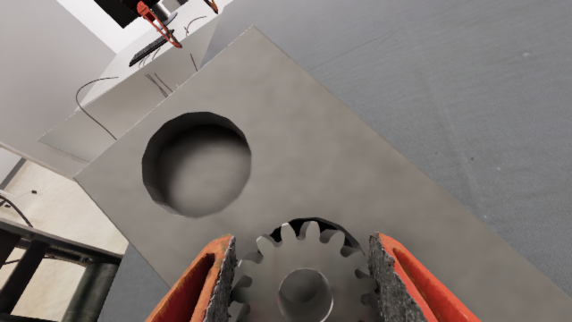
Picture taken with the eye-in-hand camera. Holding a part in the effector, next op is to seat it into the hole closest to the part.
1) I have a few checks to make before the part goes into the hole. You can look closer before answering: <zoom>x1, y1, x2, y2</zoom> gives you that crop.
<zoom>140, 52, 410, 322</zoom>
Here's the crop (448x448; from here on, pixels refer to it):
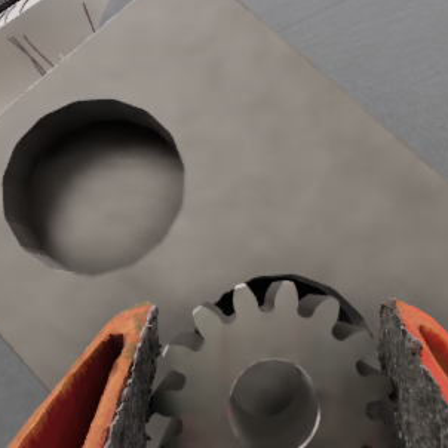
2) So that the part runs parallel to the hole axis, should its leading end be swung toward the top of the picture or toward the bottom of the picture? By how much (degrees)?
1 degree down
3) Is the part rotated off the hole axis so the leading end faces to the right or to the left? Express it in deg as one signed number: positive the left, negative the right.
0
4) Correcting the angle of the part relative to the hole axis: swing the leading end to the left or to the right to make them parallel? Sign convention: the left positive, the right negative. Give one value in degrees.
0
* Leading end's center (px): (264, 379)
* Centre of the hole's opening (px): (283, 375)
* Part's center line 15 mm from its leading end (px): (269, 394)
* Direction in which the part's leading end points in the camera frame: [-0.02, 0.22, 0.98]
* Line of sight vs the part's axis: 11 degrees
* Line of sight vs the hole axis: 10 degrees
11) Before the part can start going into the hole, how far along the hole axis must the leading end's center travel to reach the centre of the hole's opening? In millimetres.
Can't tell exactly when looking along the axis: about 5 to 18 mm. A side view would help.
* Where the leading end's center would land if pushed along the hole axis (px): (262, 374)
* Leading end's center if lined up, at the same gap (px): (286, 380)
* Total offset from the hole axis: 5.1 mm
